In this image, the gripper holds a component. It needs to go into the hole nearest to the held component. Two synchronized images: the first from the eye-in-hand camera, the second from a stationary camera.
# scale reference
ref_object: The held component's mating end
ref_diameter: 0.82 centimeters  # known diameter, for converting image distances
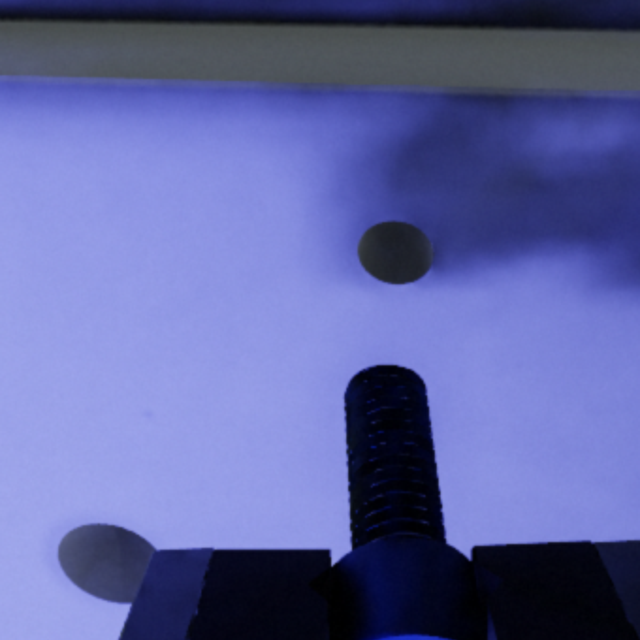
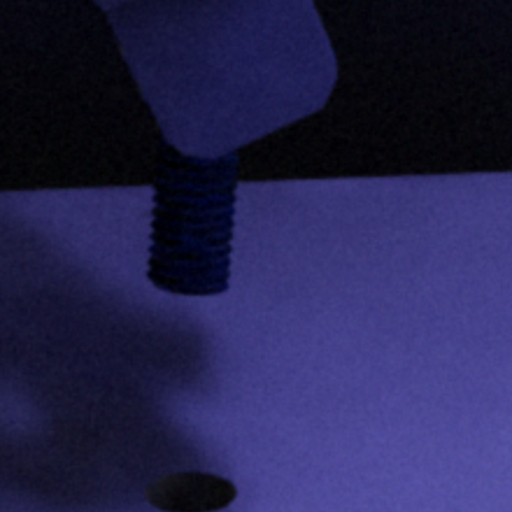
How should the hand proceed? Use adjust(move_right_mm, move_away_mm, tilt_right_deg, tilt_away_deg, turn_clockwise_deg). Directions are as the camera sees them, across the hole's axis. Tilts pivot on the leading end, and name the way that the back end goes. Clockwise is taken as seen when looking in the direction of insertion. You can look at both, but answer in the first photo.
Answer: adjust(-0.6, 0.0, -9, -5, 0)
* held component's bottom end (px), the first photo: [385, 389]
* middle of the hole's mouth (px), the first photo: [395, 253]
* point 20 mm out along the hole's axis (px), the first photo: [381, 370]
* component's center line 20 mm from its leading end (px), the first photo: [399, 581]
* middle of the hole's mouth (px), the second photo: [190, 492]
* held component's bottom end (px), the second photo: [187, 283]
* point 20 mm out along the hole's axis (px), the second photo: [187, 310]
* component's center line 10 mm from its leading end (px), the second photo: [195, 185]
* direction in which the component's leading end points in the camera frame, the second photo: [-0.09, 0.94, 0.32]
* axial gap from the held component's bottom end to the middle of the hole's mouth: 23 mm
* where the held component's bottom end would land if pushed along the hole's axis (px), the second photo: [190, 489]
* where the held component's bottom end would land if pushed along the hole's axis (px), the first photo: [400, 254]
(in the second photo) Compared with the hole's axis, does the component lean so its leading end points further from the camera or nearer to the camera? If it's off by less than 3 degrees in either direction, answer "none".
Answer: nearer
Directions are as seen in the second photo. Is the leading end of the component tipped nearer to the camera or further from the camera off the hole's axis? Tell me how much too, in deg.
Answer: nearer, 8 degrees
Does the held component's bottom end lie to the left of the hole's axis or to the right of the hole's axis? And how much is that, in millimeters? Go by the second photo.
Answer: 0 mm
